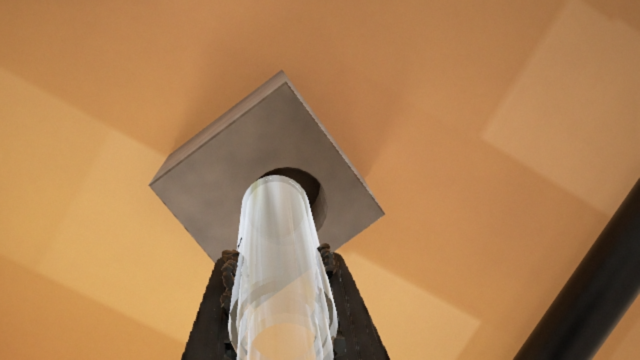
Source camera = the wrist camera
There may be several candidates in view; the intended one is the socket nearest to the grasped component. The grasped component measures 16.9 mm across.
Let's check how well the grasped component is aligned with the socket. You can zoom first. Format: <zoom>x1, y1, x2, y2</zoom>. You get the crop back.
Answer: <zoom>200, 90, 410, 300</zoom>
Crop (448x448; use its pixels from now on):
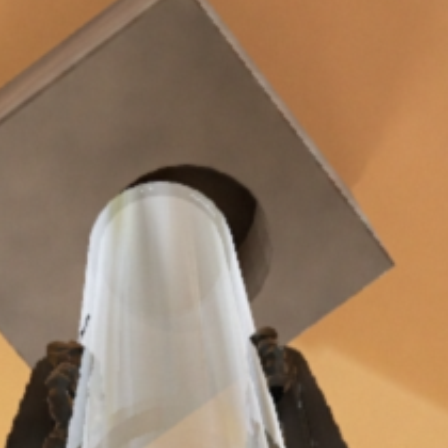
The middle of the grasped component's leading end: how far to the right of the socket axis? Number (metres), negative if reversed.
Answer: -0.003
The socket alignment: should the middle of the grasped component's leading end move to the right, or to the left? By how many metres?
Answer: right, 0.003 m
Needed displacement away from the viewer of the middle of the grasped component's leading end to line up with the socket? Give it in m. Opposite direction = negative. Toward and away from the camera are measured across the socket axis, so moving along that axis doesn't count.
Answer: 0.000
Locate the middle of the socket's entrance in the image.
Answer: (185, 249)
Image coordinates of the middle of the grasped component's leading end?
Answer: (160, 249)
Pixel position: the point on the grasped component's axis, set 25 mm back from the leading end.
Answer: (165, 315)
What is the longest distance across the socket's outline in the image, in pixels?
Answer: 176 px
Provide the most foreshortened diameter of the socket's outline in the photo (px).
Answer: 167 px
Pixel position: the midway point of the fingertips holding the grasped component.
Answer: (169, 376)
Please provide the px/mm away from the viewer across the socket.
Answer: 8.0
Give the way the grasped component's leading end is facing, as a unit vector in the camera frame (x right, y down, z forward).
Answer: [-0.08, -0.23, 0.97]
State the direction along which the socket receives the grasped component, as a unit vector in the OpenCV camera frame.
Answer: [-0.08, -0.24, 0.97]
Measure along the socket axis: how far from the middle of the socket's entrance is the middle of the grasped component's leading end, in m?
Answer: 0.000 m
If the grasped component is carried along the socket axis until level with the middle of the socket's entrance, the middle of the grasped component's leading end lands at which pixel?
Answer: (160, 248)
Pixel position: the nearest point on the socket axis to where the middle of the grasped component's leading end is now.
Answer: (185, 250)
